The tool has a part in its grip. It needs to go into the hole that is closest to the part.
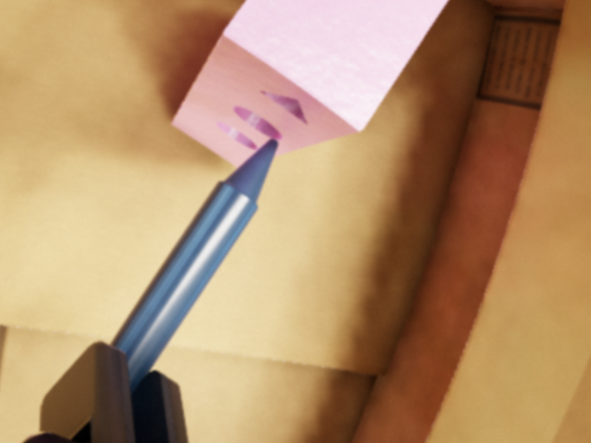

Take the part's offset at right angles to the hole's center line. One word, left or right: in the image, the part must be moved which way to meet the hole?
left

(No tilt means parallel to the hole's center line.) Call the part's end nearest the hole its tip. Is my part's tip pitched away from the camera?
Yes.

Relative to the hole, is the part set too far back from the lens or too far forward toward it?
Too far forward toward the lens, 6.0 mm.

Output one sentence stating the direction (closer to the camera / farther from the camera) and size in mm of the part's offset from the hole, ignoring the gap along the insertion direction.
The part is 6.0 mm closer to the camera.
